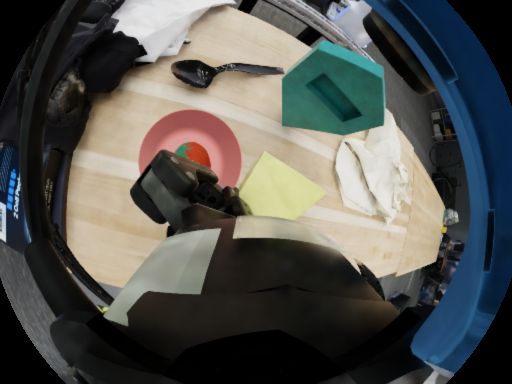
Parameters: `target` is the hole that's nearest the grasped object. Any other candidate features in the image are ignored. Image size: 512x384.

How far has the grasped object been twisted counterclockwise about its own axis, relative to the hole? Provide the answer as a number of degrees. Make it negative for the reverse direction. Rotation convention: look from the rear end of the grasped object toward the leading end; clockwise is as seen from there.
11
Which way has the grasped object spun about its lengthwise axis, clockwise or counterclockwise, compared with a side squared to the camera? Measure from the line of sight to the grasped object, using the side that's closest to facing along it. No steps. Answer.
clockwise
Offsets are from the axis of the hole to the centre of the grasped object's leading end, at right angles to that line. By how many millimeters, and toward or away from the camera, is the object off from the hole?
4 mm away from the camera.
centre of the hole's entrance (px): (334, 99)
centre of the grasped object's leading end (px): (290, 176)
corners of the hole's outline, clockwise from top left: (304, 85), (323, 72), (362, 115), (342, 122)
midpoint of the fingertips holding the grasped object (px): (250, 214)
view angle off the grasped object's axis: 68 degrees
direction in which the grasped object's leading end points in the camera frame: [0.45, -0.86, 0.22]
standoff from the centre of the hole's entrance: 122 mm
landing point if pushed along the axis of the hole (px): (324, 97)
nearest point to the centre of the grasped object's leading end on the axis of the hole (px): (302, 180)
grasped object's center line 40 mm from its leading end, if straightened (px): (273, 211)
